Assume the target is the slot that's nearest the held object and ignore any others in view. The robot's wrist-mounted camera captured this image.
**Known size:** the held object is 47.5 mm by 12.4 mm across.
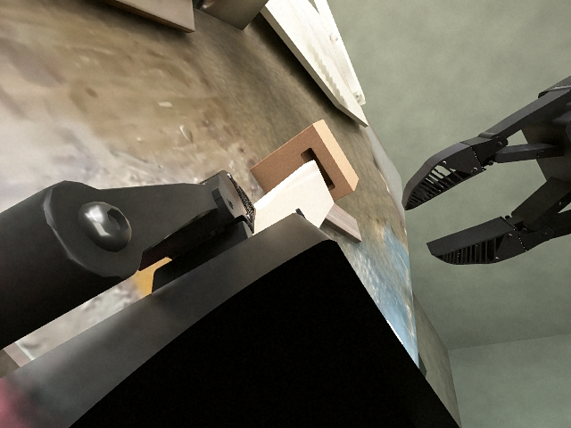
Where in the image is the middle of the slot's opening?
[317, 170]

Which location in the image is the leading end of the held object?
[319, 184]

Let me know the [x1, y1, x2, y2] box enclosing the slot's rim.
[299, 146, 336, 193]

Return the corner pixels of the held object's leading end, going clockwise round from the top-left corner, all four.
[303, 164], [314, 159], [334, 204], [323, 207]

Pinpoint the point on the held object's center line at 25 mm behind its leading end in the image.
[311, 193]

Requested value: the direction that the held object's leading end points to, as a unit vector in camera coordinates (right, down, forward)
[0.40, -0.43, 0.81]

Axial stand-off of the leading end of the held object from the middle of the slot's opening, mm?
Can't tell exactly at this size: about 2 to 31 mm. A closer look would help.

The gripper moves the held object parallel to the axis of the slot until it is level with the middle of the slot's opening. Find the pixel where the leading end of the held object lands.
[325, 176]

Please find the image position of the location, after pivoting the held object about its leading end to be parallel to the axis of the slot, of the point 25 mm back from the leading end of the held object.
[312, 193]

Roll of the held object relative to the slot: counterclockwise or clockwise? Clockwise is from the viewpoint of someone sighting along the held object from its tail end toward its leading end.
Clockwise

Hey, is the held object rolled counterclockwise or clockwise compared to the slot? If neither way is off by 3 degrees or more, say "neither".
Clockwise

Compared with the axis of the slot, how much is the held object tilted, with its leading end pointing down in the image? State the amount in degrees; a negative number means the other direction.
-2

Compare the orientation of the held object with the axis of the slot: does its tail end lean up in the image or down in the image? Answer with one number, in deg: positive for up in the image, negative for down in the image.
-2

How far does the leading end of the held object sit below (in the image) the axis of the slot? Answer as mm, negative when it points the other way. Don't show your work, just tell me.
5.7

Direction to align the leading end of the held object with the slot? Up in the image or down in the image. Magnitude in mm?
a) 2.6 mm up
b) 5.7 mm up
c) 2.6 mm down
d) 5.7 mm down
b

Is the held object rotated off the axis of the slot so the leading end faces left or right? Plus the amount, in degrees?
3 degrees right
